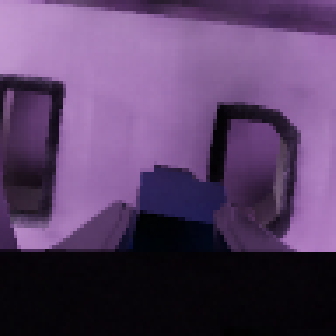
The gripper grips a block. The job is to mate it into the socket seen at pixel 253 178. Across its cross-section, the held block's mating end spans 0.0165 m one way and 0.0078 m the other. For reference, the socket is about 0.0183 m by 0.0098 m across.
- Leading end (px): [169, 223]
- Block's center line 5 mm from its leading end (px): [169, 235]
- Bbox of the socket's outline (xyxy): [218, 119, 287, 234]
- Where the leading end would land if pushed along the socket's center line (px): [170, 192]
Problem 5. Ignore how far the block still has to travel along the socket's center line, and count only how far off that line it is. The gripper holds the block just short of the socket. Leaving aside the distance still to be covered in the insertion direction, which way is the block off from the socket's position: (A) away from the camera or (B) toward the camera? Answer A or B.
A
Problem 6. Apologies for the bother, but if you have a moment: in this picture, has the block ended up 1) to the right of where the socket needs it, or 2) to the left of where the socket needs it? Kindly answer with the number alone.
2
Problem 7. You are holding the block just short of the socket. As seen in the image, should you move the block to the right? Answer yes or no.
Yes
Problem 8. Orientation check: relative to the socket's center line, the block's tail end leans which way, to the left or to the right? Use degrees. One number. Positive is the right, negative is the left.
1
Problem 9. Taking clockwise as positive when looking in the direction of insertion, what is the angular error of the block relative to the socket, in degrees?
4°
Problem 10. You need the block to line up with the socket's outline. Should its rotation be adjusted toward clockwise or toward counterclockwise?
It should be adjusted toward counterclockwise.
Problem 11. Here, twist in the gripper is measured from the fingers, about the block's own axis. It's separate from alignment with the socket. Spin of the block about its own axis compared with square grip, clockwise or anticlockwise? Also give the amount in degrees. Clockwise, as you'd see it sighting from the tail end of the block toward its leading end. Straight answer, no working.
9° clockwise
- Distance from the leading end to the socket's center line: 0.0135 m
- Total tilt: 2°
